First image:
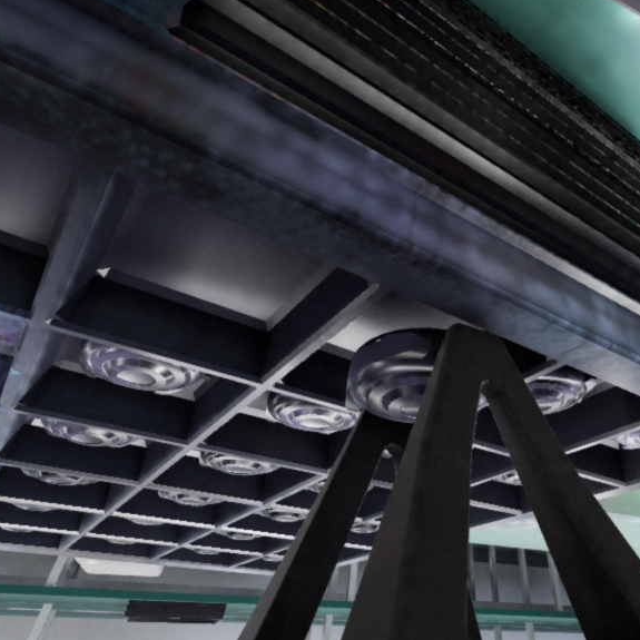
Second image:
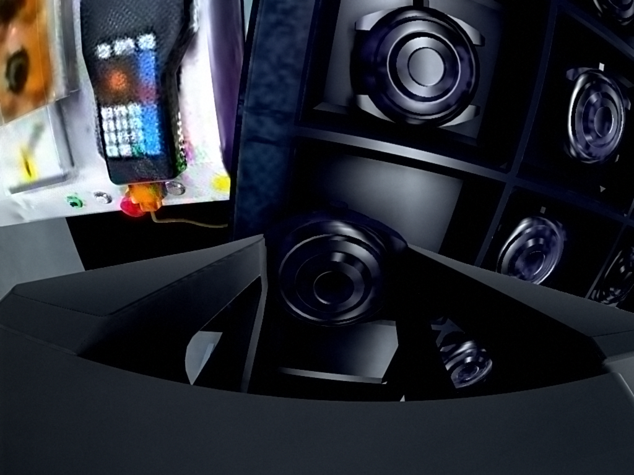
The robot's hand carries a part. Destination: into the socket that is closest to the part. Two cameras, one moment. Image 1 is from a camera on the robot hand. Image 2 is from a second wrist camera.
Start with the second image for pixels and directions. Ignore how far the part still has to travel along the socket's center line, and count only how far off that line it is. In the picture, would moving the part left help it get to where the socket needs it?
No

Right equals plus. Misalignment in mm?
-17 mm

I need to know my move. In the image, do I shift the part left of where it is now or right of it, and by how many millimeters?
Right of it, 17 mm
